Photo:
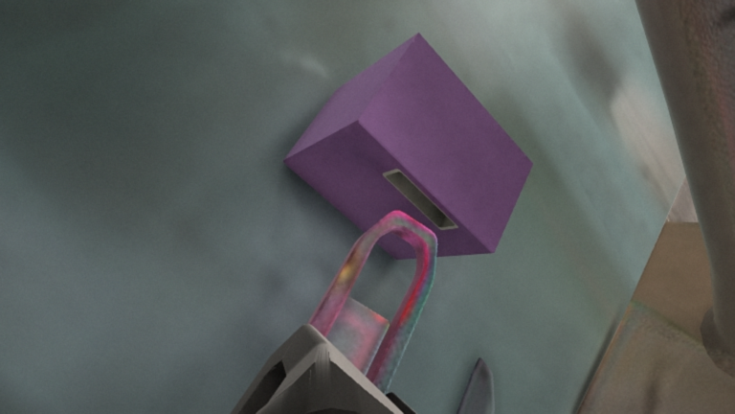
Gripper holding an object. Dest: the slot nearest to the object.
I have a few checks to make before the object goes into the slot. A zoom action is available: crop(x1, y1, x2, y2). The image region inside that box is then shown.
crop(220, 70, 540, 390)
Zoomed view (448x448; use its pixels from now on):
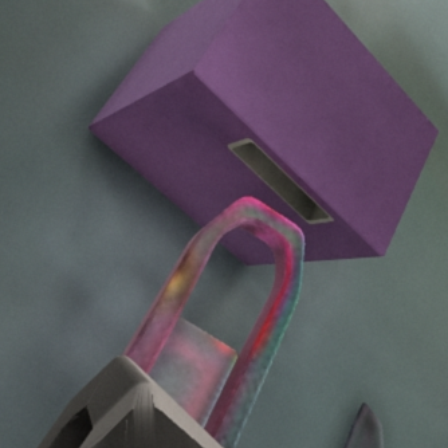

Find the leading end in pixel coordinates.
(270,215)

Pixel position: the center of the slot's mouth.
(281,183)

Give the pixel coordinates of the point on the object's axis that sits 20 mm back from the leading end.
(232,290)

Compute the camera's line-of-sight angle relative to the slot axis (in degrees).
61°

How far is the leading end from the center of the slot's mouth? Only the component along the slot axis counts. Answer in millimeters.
10 mm

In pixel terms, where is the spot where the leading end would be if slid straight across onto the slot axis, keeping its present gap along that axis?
(261,218)

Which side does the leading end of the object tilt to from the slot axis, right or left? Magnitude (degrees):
Left, 2°

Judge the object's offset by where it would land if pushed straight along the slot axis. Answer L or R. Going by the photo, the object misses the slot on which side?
R

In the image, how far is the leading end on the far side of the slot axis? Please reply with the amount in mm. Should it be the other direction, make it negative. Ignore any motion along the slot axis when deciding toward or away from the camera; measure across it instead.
-3

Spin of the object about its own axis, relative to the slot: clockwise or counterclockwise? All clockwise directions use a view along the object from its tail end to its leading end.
Counterclockwise

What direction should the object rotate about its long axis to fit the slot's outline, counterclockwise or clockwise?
Clockwise
